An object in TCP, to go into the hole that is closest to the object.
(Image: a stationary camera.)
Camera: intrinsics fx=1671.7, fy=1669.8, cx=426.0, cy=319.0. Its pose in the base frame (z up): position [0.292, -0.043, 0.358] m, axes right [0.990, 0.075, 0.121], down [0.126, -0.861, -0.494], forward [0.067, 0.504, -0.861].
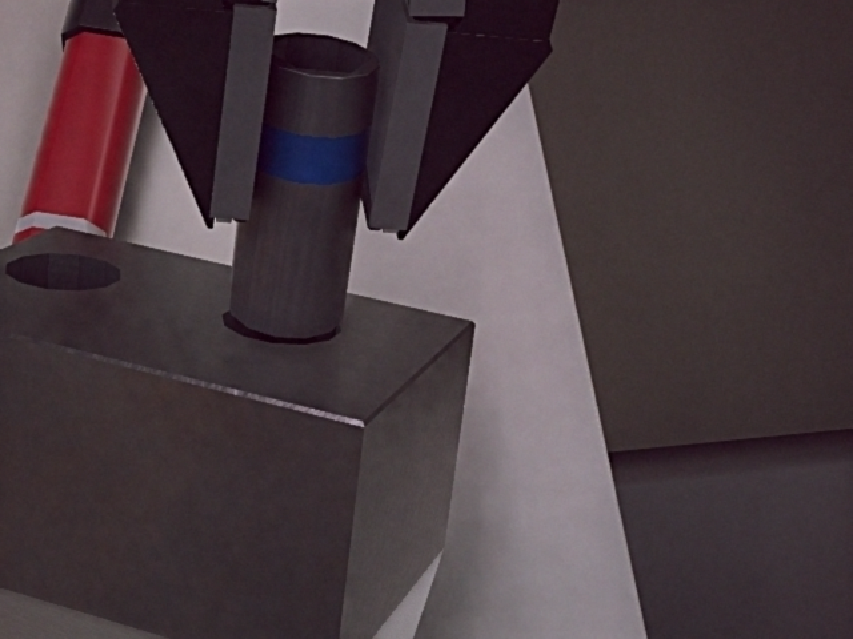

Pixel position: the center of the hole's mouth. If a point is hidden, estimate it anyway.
(281, 323)

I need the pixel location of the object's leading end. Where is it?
(285, 310)

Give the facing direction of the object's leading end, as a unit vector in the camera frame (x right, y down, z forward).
[-0.15, 0.87, 0.47]

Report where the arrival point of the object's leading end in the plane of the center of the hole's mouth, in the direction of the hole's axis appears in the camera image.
(283, 328)

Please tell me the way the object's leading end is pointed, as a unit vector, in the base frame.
[-0.01, -0.52, -0.85]

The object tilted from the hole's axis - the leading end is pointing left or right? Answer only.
left

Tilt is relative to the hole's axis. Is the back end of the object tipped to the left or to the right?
right

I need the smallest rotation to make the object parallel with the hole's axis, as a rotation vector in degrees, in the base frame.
[-9, -1, 1]

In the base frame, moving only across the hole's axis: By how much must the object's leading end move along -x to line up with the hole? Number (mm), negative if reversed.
0

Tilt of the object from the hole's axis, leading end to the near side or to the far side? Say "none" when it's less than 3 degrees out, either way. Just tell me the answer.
far side

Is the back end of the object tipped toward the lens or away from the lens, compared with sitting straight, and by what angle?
Toward the lens, 9°

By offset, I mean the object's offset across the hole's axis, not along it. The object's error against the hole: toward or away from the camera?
Toward
